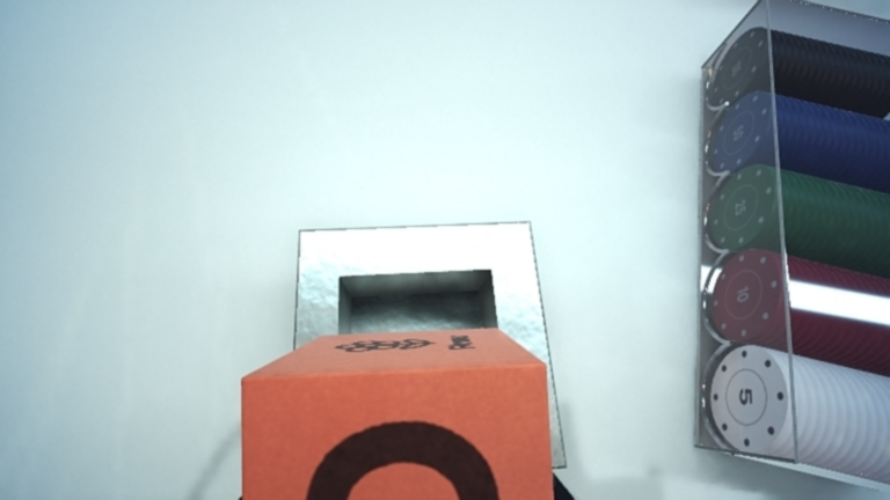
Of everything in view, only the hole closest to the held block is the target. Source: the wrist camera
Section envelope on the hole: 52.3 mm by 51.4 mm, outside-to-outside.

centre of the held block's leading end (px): (413,420)
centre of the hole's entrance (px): (420,348)
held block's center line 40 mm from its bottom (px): (404,491)
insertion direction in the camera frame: [-0.07, 0.34, 0.94]
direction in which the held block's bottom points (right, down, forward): [-0.03, 0.07, 1.00]
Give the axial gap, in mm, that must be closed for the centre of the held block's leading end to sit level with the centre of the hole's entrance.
Hard to tell from nearly end-on: about 1 to 16 mm. A side view would settle it.
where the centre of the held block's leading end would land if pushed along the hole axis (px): (413,418)
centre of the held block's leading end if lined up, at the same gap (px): (420,344)
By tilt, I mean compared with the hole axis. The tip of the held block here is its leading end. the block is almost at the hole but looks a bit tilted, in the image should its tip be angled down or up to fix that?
its tip should be angled down.
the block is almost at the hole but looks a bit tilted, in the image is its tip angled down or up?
its tip is angled up.
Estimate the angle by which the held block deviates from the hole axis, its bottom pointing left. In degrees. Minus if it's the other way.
-1.9
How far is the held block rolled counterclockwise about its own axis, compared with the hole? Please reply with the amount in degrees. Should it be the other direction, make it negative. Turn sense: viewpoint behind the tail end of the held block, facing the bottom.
-1.0
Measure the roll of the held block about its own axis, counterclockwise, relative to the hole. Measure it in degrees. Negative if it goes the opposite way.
-1.0
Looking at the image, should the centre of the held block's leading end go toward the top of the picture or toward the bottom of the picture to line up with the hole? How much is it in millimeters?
up, 21.0 mm
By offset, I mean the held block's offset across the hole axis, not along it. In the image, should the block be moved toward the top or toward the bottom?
Top
